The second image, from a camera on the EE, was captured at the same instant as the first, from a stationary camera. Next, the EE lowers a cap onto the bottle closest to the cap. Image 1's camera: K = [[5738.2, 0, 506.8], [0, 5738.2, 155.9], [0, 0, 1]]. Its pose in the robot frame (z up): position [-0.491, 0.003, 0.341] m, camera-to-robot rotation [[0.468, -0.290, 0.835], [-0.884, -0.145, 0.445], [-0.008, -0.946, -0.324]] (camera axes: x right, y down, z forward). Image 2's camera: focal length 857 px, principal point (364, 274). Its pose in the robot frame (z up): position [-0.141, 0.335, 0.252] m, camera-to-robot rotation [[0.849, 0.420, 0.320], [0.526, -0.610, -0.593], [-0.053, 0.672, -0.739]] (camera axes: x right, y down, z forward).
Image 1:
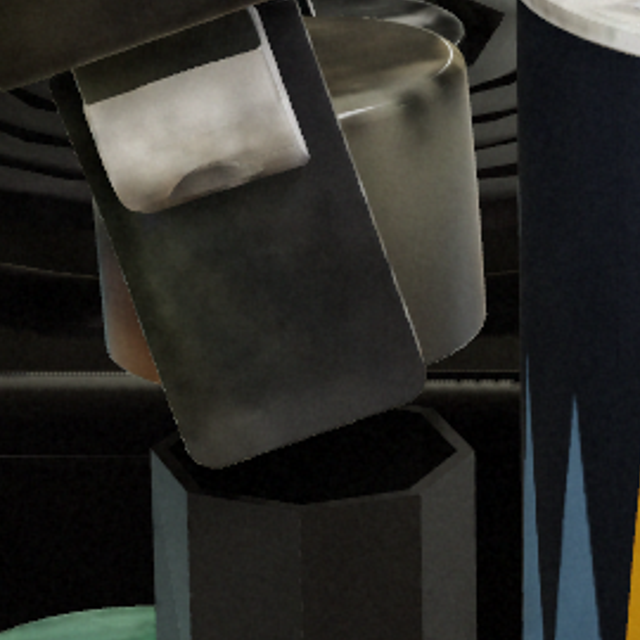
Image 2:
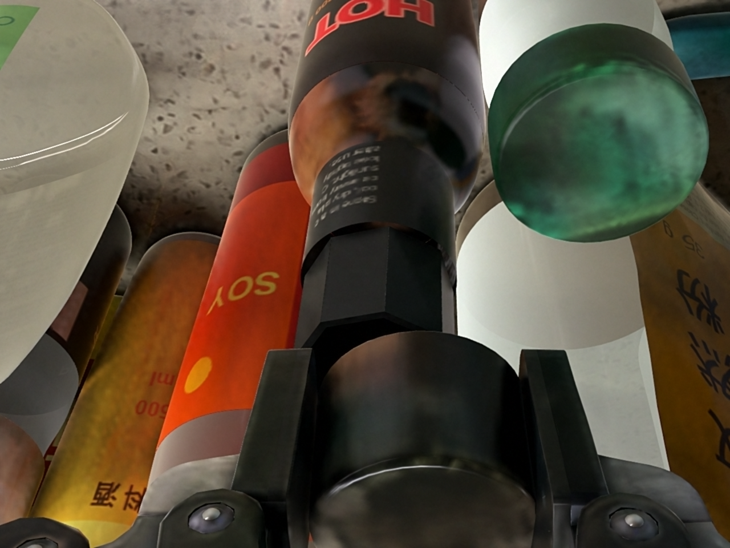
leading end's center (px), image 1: (296, 333)
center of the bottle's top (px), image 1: (310, 449)
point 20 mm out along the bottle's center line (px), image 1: (305, 235)
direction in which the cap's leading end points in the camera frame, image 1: [0.06, 0.95, 0.31]
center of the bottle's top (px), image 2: (374, 368)
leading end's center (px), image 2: (420, 404)
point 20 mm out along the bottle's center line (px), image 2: (368, 466)
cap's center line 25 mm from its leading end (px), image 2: (423, 537)
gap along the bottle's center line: 7.9 mm
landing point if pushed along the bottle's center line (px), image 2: (420, 367)
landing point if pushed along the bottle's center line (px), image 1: (298, 416)
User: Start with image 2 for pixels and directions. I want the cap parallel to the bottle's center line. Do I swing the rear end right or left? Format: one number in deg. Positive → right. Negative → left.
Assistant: -1
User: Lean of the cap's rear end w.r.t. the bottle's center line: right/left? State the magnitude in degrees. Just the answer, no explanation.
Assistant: right, 1°
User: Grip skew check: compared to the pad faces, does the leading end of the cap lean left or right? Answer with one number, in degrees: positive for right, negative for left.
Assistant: 0
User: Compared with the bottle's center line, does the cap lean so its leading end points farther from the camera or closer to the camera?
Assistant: farther
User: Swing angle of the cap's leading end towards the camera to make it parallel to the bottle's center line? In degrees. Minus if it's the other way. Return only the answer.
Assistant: 3
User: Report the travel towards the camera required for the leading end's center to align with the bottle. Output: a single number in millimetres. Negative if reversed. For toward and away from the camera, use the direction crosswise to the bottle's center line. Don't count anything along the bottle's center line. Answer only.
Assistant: -0.7
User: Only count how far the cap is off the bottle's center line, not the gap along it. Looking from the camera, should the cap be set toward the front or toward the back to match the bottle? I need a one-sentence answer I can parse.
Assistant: It should be set toward the back.
